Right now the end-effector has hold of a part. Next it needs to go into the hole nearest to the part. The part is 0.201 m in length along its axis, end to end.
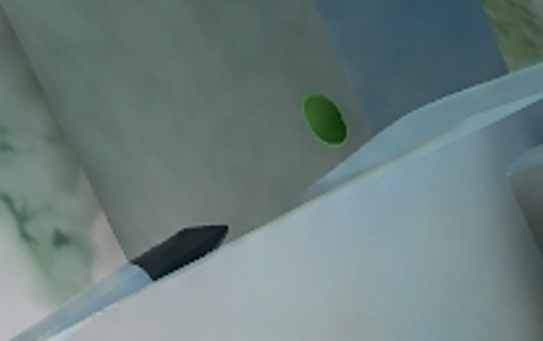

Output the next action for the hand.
Tilt the part's rear end 10.4 degrees farther from the camera, pivoting on its leading end. Move the part 4.0 mm up in the image and 0.6 mm farther from the camera. Then push it straight in.
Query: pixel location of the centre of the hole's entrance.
(325, 119)
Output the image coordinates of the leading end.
(225, 228)
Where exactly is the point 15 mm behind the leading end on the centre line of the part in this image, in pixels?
(138, 286)
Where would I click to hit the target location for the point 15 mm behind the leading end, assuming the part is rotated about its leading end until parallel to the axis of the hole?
(128, 294)
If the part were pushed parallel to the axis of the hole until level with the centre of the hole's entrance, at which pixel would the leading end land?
(346, 145)
